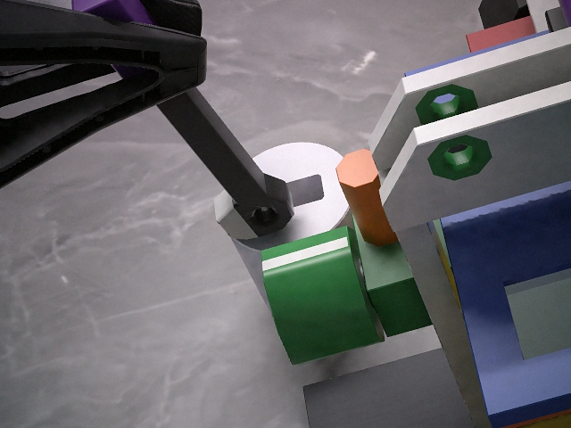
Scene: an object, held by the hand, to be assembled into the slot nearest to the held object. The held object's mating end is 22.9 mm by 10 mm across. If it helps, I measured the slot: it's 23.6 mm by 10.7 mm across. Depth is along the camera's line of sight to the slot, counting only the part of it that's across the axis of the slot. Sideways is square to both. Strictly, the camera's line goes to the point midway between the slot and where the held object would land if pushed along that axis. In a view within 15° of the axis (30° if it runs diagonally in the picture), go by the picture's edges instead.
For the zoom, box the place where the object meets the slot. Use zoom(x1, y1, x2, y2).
zoom(110, 40, 410, 340)
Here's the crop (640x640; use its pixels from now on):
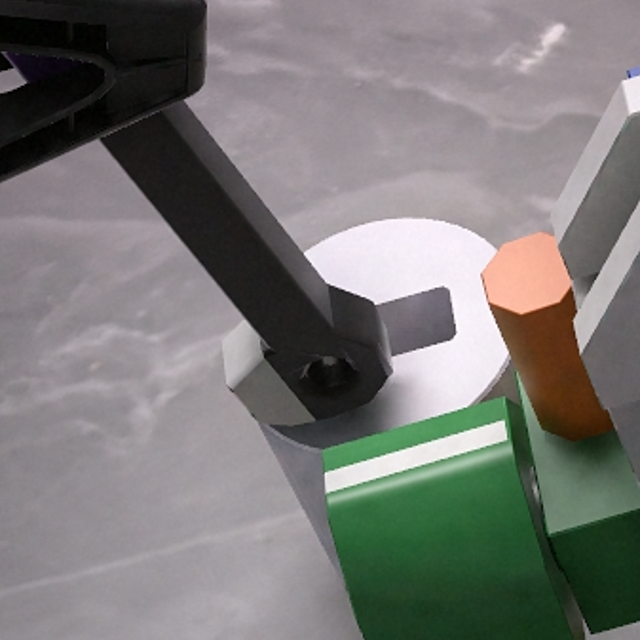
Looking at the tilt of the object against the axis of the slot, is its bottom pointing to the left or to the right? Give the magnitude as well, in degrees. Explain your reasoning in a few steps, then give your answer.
Bottom at (339, 390)
50 mm back along its center line: (180, 193)
If it were straight, that would be at (234, 175)
The difference has a component of 55.7 px to the left
At about 7.29 px/mm, that's 55.7 / 7.29 = 7.6 mm
Its back end leans asin(7.6 / 50) = 9° that way, so its bottom points to the right
Final answer: 9 deg right
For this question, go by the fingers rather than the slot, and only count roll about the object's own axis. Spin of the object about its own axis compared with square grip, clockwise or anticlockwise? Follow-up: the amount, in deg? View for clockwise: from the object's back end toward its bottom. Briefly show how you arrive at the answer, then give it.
Across its bottom, its midline runs from (297, 407) to (382, 373)
Square in the fingers, that would run from (297, 408) to (382, 372)
So it's rolled about 1° clockwise
Final answer: 1 deg clockwise
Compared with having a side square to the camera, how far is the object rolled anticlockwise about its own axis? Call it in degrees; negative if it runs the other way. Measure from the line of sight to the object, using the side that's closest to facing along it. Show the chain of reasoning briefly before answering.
Across its bottom, its midline runs from (297, 407) to (382, 373)
Square to the camera, that would run from (302, 421) to (377, 360)
So it's rolled about 23° clockwise
Final answer: -23
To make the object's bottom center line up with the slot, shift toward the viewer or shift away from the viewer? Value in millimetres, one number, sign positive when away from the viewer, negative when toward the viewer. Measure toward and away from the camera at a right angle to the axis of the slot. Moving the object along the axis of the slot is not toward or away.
8.6
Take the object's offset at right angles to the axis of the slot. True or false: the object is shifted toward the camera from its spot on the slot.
True
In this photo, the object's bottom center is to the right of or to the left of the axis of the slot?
left
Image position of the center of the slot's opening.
(377, 332)
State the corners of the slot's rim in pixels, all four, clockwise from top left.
(299, 326), (448, 284), (457, 338), (306, 380)
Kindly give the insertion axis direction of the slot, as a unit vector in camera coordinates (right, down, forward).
[0.28, 0.59, 0.76]
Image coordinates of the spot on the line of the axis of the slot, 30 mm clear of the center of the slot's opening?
(318, 206)
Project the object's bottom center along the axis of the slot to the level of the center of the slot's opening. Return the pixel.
(343, 397)
